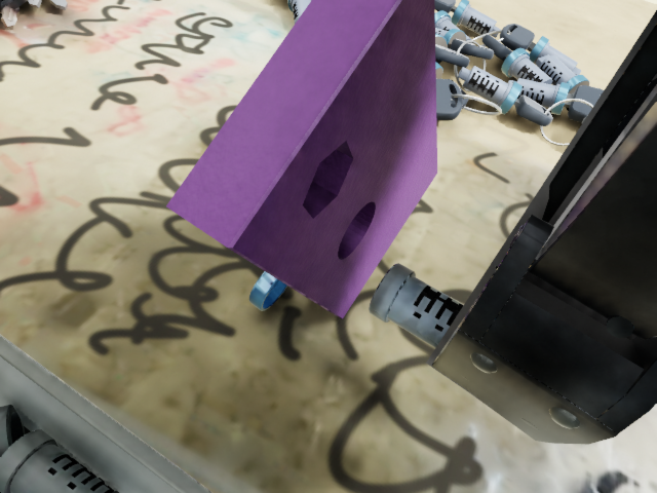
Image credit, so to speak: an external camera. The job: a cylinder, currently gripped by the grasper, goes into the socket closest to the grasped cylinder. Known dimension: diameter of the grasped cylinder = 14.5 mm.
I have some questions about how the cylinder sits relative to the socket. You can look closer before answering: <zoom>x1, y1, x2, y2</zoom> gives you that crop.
<zoom>250, 170, 480, 400</zoom>
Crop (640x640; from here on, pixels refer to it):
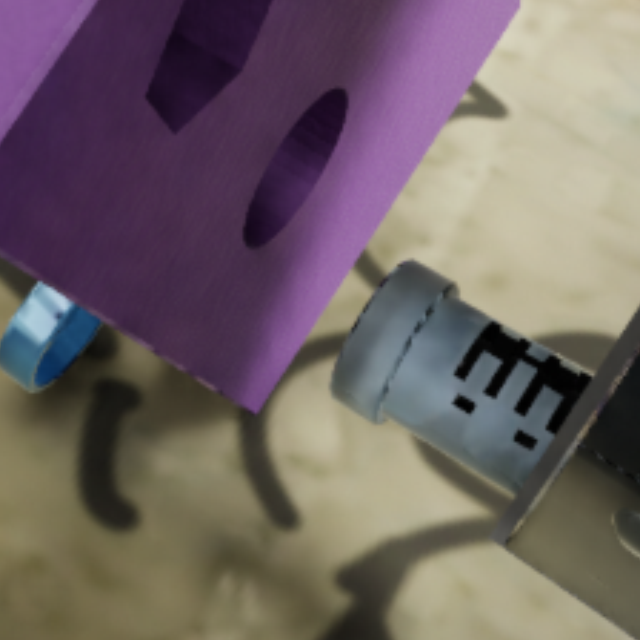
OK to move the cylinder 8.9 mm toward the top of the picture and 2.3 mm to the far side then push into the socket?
Yes. It's already straight, so go ahead.
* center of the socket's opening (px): (296, 169)
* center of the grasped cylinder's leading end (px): (370, 327)
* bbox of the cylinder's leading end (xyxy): [326, 256, 413, 398]
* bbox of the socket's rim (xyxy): [243, 87, 347, 248]
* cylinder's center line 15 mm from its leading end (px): (518, 414)
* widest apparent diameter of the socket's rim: 185 px
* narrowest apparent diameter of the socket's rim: 51 px
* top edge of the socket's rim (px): (345, 90)
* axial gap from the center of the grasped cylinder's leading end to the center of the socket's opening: 14.3 mm
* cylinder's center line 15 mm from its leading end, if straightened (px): (516, 419)
